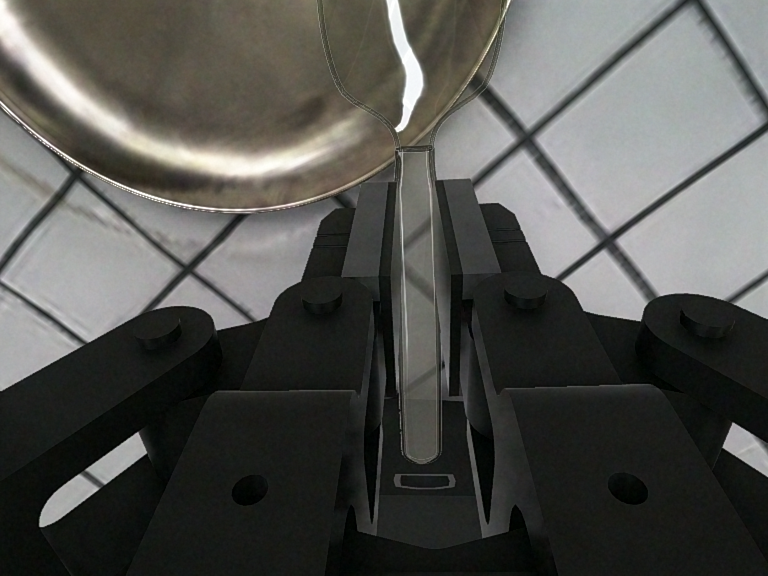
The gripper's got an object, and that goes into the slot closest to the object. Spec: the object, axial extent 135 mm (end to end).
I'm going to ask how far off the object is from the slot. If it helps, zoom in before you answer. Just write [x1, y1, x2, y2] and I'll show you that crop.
[310, 320, 510, 520]
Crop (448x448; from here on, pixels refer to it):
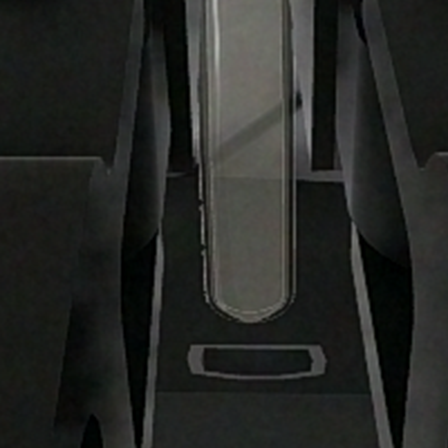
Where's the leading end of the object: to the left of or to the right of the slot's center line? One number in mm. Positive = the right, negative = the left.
-1
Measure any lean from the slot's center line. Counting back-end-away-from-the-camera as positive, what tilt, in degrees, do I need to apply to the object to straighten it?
4.8 degrees
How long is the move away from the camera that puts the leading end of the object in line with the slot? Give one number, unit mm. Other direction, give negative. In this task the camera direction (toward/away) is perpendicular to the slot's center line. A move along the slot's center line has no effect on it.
-2
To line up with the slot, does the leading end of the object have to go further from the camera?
no
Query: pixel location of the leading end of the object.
(250, 321)
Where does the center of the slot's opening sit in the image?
(256, 361)
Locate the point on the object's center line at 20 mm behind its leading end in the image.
(247, 196)
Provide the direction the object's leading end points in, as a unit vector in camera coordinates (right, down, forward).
[0.06, 0.86, 0.50]
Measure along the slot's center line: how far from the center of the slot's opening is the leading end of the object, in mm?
5 mm
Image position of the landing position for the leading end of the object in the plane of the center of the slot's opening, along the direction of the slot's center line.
(250, 350)
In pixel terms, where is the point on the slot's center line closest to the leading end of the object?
(256, 332)
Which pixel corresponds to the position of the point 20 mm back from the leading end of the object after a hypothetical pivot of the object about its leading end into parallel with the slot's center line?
(250, 186)
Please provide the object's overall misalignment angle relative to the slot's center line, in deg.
4.9
